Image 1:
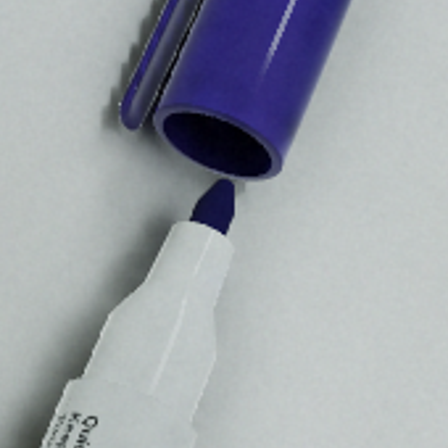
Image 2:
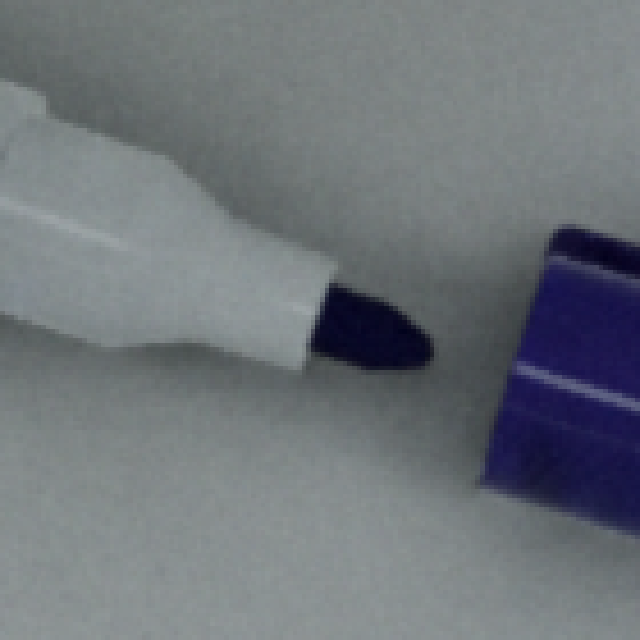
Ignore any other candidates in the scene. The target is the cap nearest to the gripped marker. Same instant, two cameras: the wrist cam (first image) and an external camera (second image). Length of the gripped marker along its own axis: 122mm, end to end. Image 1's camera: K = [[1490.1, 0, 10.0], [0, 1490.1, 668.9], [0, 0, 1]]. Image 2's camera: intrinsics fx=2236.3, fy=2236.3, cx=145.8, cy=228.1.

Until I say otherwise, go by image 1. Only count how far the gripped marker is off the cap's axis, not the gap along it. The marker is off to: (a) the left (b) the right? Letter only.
b
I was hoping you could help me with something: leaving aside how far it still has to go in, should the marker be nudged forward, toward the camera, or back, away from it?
back
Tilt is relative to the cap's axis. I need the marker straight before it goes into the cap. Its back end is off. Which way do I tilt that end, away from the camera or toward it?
Away from the camera.
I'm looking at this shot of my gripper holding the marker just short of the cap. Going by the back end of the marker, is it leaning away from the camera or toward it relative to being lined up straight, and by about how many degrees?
Toward the camera, 5.0°
